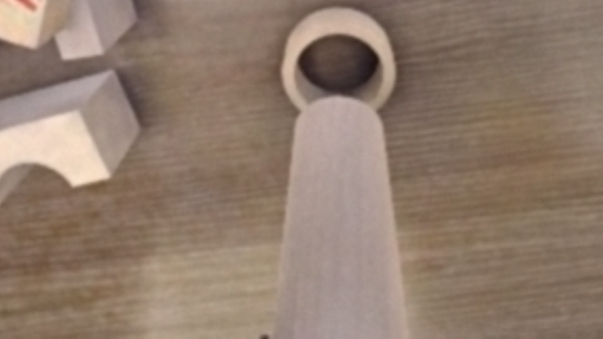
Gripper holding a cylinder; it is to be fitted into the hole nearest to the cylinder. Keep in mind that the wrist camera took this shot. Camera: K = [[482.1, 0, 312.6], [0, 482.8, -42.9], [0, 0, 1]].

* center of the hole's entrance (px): x=338, y=74
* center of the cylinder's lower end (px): x=338, y=131
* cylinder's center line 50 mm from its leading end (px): x=339, y=276
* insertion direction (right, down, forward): [0.04, -0.27, 0.96]
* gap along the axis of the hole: 14.7 mm
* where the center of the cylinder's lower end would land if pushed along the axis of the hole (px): x=338, y=107

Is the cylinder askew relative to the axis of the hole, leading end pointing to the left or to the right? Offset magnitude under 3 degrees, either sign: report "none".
none

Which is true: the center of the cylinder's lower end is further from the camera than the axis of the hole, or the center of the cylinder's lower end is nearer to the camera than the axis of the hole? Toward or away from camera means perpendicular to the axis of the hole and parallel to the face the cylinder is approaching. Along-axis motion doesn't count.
further

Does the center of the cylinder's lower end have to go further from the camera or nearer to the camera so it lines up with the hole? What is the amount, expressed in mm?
nearer, 13.5 mm

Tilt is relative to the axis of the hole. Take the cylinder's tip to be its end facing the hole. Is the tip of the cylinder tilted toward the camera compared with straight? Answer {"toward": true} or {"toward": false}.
{"toward": true}

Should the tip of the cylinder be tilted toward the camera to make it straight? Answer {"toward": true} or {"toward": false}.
{"toward": false}
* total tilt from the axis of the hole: 7.6 degrees
